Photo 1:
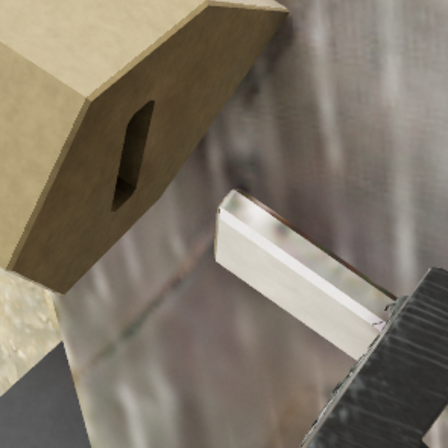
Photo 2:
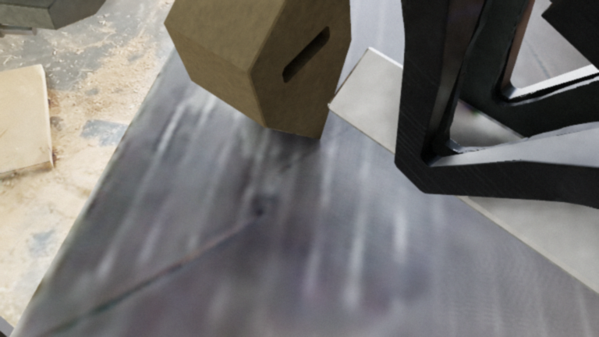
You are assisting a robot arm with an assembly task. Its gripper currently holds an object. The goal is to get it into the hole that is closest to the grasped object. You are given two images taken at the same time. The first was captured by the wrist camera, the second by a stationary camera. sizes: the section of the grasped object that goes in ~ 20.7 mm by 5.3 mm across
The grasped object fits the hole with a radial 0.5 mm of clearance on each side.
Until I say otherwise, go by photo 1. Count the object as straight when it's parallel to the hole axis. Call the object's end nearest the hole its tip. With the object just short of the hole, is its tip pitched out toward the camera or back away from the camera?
Out toward the camera
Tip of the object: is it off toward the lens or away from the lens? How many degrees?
Toward the lens, 5°
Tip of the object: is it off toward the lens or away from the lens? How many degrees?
Toward the lens, 5°
